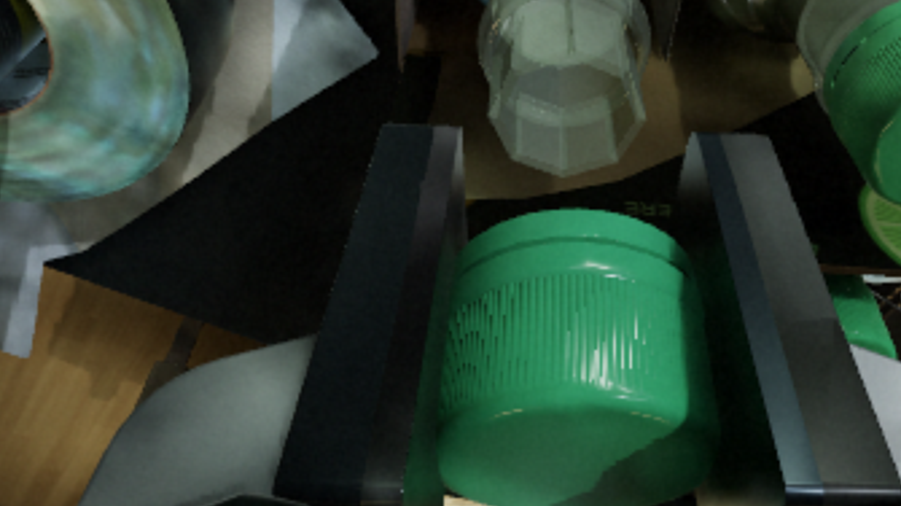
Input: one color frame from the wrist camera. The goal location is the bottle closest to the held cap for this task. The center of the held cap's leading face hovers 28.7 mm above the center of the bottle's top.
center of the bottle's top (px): (567, 118)
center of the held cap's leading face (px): (570, 290)
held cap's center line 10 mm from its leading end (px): (573, 379)
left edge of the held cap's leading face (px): (448, 294)
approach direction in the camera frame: [-0.03, -0.70, 0.72]
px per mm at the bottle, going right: 7.6
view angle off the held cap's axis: 55°
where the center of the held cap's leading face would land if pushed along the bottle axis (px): (563, 119)

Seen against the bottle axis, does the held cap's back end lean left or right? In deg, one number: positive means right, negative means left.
-1

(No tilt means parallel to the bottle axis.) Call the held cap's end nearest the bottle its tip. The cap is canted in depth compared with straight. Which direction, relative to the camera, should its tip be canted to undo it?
Away from the camera

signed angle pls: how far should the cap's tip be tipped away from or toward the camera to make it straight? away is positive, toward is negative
+4°
